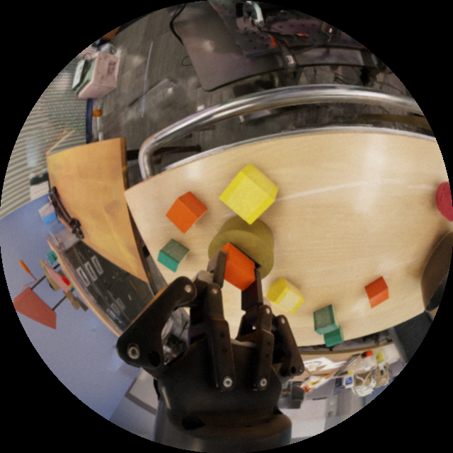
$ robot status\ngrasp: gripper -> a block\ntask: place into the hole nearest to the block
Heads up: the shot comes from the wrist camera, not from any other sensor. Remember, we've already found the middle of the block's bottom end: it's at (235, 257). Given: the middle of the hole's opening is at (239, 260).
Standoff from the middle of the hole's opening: 5 mm
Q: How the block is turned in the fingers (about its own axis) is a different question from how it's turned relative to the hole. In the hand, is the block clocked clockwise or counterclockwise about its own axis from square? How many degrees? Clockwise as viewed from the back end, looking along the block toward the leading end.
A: Clockwise, 9 degrees
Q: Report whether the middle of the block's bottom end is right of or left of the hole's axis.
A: Left
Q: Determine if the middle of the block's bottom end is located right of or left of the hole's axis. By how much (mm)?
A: Left, 5 mm
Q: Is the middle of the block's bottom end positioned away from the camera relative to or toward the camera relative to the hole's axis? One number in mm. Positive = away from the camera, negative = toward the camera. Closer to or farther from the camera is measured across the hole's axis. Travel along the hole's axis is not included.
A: -6
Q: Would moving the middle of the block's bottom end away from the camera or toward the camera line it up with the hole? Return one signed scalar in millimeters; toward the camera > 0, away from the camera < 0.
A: -6
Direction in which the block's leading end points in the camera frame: [0.06, -0.50, 0.86]
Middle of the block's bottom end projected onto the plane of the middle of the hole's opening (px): (236, 254)
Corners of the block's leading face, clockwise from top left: (216, 251), (229, 241), (254, 262), (241, 270)
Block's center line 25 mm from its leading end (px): (235, 275)
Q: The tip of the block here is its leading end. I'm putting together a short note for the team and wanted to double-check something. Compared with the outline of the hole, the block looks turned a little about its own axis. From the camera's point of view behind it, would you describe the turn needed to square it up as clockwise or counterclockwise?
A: Counterclockwise
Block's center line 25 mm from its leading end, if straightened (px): (229, 274)
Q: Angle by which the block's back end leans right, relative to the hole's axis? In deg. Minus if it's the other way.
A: 13
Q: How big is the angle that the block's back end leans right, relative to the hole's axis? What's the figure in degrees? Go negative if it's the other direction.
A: 13
